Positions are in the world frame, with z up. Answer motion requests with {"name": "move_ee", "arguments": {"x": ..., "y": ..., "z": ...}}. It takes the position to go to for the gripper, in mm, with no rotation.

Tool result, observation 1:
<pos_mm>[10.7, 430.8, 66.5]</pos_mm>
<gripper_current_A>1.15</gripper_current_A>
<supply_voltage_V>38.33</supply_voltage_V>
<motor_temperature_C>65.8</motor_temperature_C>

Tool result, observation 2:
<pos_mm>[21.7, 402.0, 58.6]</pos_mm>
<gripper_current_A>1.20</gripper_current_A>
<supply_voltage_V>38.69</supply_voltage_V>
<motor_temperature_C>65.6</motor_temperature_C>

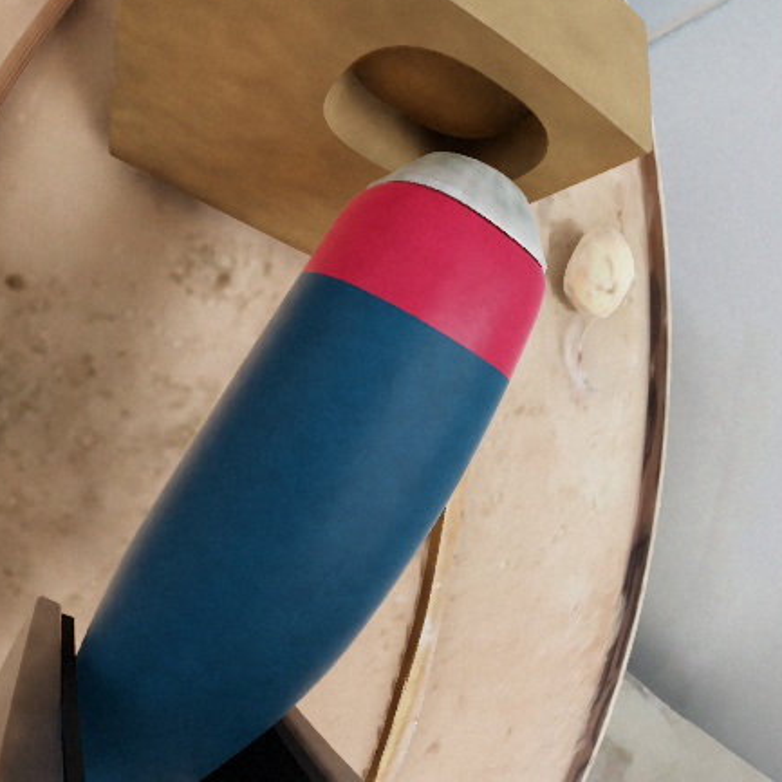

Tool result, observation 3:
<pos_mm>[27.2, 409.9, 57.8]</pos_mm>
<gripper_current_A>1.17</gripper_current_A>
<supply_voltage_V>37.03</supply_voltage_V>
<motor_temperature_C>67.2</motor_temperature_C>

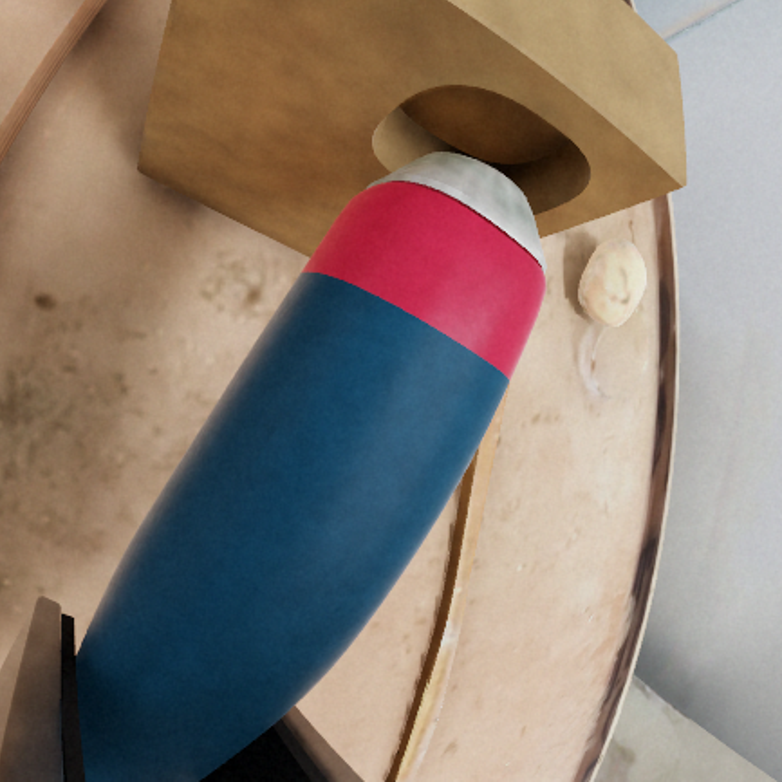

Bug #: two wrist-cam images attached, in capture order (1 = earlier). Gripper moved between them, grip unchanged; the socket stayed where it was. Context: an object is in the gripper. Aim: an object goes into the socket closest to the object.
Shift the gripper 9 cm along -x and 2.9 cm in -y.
{"name": "move_ee", "arguments": {"x": -62.8, "y": 380.9, "z": 57.8}}

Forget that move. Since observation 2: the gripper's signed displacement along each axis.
[5.5, 7.9, -0.8]
